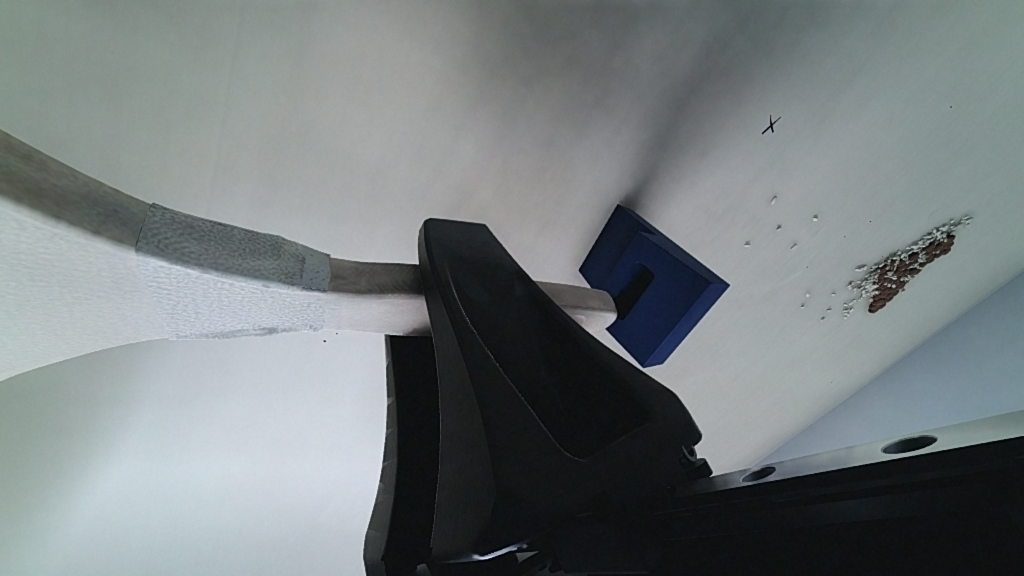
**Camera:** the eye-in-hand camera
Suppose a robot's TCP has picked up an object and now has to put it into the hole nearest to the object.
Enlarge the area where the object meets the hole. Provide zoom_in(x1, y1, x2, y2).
zoom_in(550, 210, 720, 380)
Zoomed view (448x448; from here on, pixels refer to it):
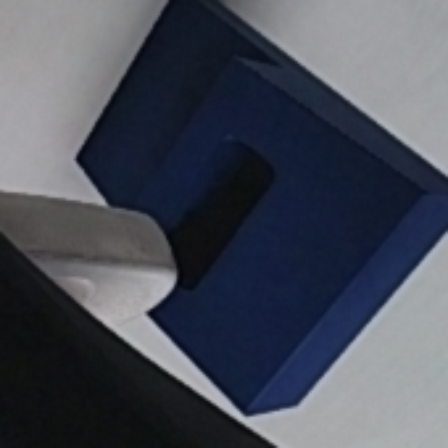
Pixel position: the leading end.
(140, 283)
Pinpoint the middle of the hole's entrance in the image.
(208, 214)
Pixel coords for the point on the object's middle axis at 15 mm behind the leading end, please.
(72, 277)
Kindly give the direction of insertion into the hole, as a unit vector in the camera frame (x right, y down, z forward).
[0.78, 0.03, 0.63]
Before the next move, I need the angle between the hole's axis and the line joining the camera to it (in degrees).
32°
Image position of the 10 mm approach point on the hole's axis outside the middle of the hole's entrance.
(171, 213)
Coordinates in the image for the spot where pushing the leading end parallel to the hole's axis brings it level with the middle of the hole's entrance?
(188, 281)
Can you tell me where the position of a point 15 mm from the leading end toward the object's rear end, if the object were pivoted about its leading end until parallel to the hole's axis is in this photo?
(76, 285)
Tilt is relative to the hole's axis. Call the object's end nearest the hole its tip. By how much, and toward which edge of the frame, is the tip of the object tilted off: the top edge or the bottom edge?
5° toward the bottom edge
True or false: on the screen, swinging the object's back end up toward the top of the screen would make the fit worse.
True
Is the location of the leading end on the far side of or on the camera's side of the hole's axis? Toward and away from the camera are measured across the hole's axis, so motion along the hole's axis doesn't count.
far side
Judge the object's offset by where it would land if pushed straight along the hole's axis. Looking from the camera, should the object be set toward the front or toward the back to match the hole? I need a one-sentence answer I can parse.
It should be set toward the front.
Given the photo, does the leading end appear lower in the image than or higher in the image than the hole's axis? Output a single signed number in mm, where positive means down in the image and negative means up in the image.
+10.7
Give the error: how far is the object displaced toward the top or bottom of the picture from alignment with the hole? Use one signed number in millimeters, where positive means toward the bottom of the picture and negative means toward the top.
+10.7 mm
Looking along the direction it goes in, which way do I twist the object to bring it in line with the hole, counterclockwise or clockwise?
Twist it 20° counterclockwise.
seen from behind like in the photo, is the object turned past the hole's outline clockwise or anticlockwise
clockwise
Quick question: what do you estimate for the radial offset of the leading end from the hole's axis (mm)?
11.3 mm
